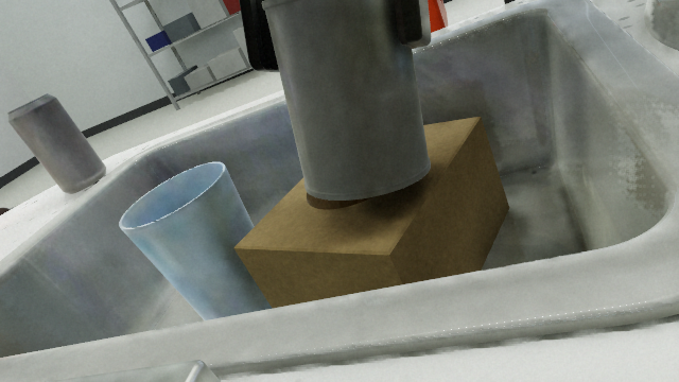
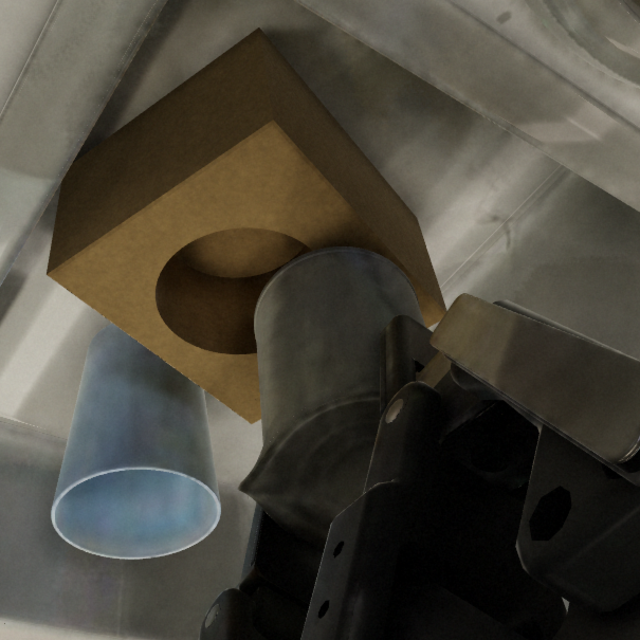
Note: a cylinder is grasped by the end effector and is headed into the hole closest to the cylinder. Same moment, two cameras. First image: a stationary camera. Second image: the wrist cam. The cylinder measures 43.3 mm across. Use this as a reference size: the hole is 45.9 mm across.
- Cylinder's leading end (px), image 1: [367, 175]
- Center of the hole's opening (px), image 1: [358, 174]
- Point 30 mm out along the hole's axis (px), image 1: [327, 107]
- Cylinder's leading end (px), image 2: [337, 320]
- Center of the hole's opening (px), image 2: [243, 295]
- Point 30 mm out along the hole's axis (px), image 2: [250, 382]
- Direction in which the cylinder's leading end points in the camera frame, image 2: [-0.10, -0.49, 0.86]
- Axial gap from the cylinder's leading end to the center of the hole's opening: 9.1 mm
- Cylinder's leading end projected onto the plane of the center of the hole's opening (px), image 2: [332, 296]
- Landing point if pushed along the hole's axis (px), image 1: [376, 196]
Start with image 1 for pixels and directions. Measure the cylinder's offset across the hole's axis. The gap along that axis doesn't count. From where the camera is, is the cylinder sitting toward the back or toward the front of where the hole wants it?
front
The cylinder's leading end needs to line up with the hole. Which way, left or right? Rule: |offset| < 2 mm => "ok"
Left
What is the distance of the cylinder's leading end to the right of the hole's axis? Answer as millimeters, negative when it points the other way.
2.8
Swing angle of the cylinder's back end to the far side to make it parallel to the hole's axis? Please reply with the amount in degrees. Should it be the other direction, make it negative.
-5
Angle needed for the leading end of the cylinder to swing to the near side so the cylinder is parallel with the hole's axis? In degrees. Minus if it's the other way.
-5
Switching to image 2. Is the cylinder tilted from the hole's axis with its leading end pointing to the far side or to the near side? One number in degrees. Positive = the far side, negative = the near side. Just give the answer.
14
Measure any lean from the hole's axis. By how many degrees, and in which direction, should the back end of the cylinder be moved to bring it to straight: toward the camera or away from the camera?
14°, away from the camera
